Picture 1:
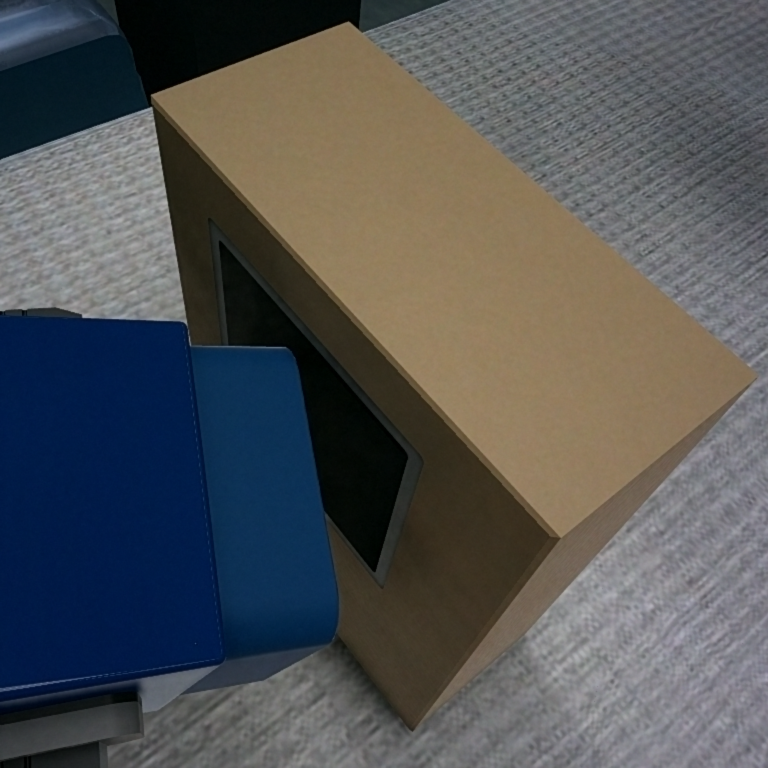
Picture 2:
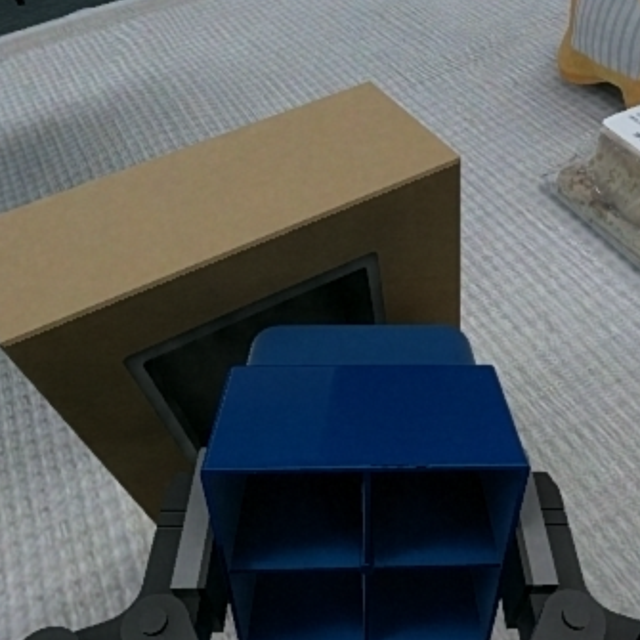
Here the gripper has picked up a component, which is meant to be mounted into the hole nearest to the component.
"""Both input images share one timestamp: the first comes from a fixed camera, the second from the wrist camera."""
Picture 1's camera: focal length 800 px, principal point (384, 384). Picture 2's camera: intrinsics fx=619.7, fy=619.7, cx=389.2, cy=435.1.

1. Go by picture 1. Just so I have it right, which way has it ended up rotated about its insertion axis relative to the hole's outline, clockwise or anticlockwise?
Clockwise

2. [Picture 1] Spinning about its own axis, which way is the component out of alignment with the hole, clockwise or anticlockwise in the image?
It's out clockwise.

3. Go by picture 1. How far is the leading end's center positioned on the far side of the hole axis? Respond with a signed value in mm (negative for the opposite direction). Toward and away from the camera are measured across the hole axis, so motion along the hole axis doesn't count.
-3.7

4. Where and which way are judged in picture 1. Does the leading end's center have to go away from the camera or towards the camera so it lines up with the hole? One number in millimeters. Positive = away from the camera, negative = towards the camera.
+3.7
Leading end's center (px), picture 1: (273, 521)
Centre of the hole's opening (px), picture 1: (302, 419)
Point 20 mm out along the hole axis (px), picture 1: (229, 464)
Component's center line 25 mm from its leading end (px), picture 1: (155, 530)
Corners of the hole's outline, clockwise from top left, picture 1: (218, 237), (409, 454), (374, 574), (233, 396)
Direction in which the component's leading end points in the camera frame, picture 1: [0.90, 0.00, 0.44]
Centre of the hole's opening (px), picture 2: (286, 389)
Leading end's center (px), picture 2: (362, 414)
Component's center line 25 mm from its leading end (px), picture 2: (363, 471)
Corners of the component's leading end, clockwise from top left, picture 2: (247, 324), (474, 324), (454, 487), (269, 490)
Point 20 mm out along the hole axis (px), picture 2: (313, 435)
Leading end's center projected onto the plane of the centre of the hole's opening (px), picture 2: (334, 373)
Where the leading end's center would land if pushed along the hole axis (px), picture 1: (343, 474)
